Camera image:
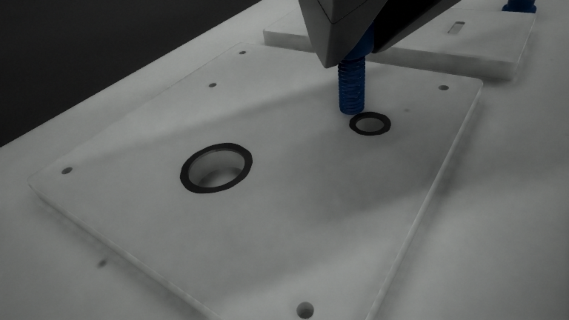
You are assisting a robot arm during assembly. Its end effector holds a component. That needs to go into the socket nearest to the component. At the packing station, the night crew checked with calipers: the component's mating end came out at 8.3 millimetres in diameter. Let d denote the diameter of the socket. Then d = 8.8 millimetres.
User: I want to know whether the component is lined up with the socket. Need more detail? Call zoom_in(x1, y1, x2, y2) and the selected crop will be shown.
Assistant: zoom_in(280, 40, 420, 180)
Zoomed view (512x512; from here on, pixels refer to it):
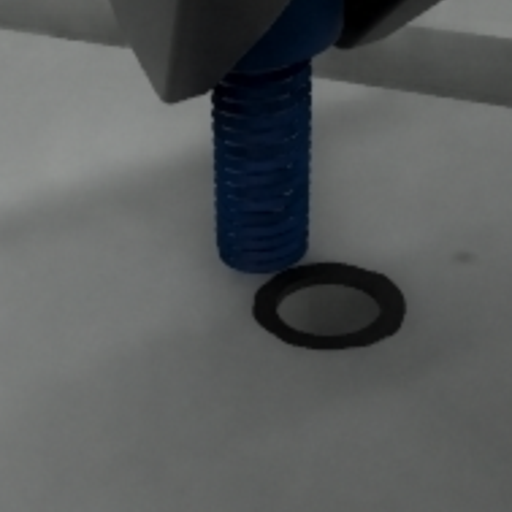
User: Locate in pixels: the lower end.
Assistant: [261, 248]
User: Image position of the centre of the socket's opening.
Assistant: [328, 304]
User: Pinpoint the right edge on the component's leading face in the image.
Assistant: [308, 247]
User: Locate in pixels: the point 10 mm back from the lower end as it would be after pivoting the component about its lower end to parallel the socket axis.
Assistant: [260, 150]
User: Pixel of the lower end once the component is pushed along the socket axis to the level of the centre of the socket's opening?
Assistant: [261, 252]
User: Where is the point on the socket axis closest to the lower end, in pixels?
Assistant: [328, 300]
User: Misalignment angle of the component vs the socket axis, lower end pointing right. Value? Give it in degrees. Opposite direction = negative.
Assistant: -0.1
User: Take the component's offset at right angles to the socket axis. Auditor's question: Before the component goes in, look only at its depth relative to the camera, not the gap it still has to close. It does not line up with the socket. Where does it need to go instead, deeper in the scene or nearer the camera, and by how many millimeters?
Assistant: Nearer the camera, 8 mm
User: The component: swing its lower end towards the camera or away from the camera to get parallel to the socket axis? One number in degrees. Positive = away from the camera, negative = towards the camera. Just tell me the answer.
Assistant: 0.3
